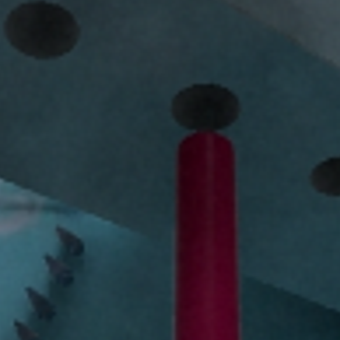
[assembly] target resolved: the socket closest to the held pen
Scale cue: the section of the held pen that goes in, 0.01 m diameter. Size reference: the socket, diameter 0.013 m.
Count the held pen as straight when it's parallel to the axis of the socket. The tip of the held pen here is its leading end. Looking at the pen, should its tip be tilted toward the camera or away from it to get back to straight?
away

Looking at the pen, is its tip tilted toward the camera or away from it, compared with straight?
toward

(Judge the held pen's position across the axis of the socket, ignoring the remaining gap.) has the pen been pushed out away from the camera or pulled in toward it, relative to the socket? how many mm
pulled in toward the camera, 3.9 mm

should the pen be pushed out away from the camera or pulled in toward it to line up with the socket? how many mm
pushed out away from the camera, 3.9 mm
